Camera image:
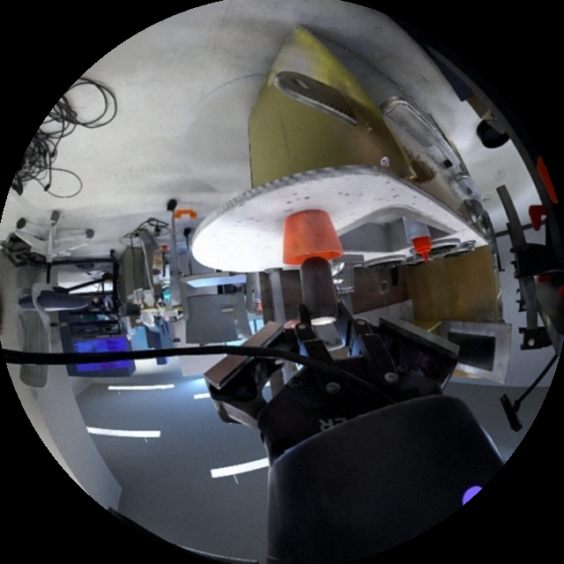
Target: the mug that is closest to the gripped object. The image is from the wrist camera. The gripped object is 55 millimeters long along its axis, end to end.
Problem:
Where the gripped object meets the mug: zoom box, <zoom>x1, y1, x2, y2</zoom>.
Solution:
<zoom>270, 220, 370, 320</zoom>
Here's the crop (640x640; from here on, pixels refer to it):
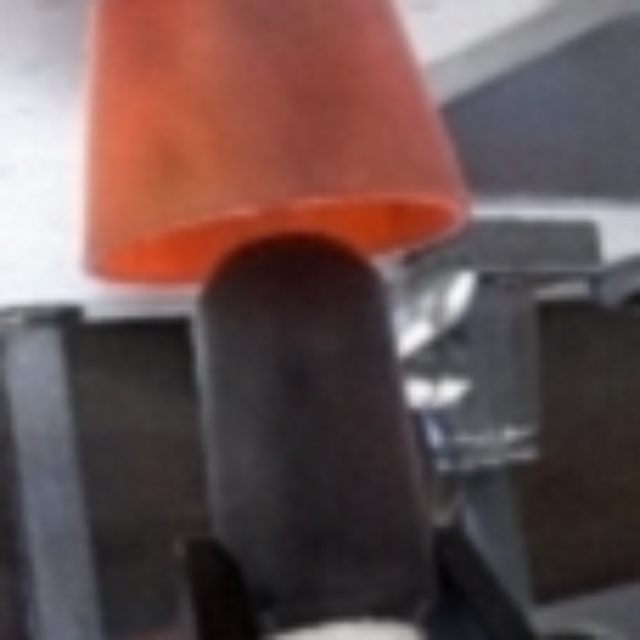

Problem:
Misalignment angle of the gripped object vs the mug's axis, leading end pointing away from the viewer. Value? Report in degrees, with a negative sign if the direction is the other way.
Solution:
22

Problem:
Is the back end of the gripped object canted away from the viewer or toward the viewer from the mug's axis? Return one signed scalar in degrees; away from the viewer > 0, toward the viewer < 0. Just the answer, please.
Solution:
-22

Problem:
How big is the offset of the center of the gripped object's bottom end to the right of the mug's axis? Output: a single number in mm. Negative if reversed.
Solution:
0.6

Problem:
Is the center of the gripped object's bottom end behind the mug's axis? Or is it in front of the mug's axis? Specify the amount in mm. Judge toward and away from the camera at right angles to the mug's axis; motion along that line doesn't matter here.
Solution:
Hard to tell from this view: probably between 9.0 mm in front and 9.0 mm behind. I'd look again from closer, or from another side.
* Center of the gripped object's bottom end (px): (286, 278)
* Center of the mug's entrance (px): (278, 247)
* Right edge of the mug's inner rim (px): (456, 222)
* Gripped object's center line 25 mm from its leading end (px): (309, 436)
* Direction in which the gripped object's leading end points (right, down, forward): [-0.05, -0.89, 0.46]
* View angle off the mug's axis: 79°
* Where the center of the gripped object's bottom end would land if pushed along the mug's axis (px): (282, 247)
